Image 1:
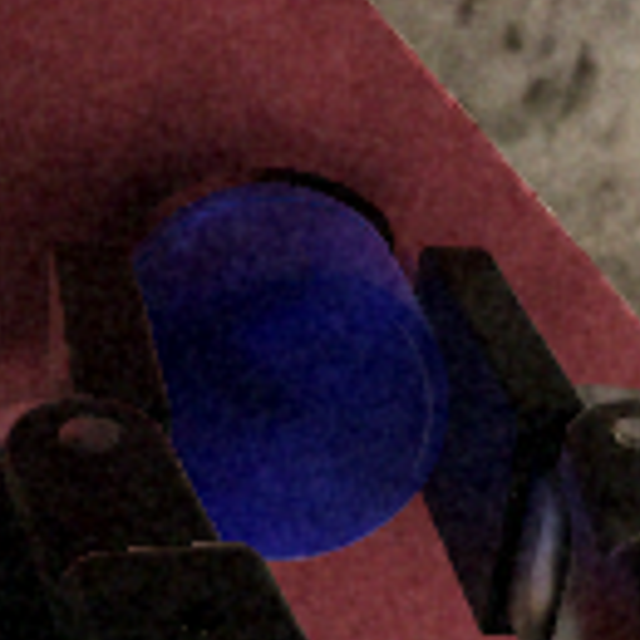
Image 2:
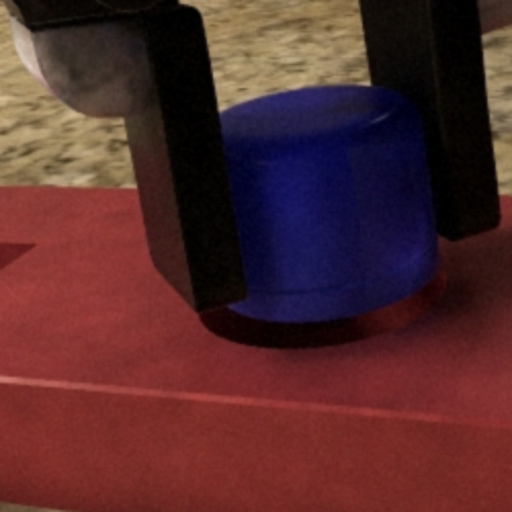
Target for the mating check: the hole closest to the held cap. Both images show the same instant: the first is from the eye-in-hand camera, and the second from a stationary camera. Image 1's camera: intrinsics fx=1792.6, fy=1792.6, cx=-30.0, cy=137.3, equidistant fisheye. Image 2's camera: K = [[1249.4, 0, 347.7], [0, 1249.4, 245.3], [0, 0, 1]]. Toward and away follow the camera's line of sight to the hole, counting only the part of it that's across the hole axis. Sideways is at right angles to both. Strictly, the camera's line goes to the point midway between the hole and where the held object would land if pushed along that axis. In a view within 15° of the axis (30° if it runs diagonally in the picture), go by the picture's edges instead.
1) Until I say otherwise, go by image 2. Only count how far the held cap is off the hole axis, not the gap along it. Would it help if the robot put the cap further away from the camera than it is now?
Yes
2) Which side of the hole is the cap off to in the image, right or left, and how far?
Right, 1 mm
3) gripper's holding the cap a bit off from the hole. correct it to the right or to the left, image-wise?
to the left
